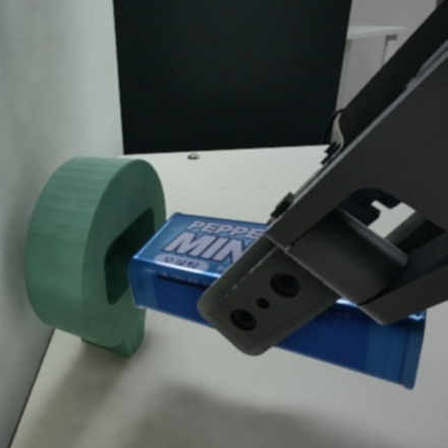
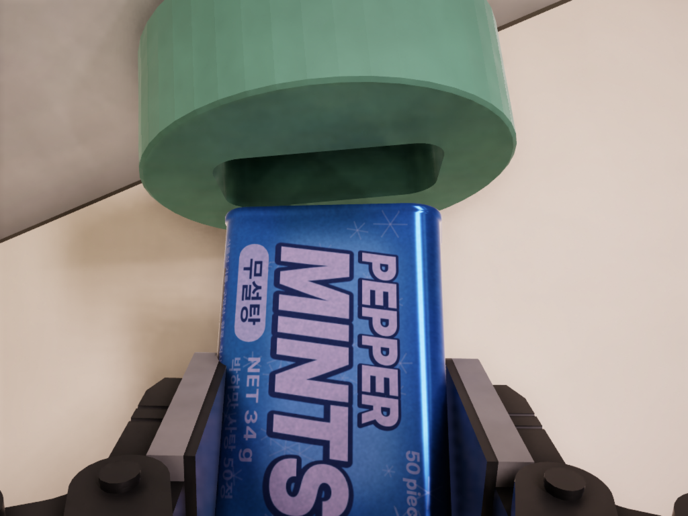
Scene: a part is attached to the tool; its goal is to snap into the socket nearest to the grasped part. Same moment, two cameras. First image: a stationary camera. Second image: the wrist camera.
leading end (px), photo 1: (158, 257)
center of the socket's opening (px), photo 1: (132, 253)
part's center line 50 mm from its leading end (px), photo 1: (304, 288)
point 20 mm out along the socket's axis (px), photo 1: (181, 263)
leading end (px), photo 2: (336, 226)
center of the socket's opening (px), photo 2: (330, 178)
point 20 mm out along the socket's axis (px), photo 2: (339, 270)
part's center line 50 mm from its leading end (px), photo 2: (326, 487)
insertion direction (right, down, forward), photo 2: [-0.09, -0.96, 0.28]
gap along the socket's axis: 10.9 mm
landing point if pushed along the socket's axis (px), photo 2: (331, 177)
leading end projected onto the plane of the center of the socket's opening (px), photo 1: (132, 251)
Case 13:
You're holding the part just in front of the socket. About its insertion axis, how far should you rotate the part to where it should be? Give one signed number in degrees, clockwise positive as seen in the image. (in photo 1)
+6°
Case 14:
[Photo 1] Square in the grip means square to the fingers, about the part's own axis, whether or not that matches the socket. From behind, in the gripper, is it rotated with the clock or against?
against
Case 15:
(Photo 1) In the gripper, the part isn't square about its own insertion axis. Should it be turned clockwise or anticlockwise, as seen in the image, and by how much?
clockwise, 9°
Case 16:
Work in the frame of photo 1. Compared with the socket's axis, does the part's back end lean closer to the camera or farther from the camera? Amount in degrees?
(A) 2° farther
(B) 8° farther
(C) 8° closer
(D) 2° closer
C
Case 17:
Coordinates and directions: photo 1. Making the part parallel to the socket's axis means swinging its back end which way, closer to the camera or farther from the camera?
farther
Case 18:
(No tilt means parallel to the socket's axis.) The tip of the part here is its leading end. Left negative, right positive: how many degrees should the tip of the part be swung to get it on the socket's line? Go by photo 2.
-7°
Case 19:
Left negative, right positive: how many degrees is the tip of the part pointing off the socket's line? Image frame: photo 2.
7°
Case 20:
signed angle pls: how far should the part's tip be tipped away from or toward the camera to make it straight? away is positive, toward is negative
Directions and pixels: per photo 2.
-4°
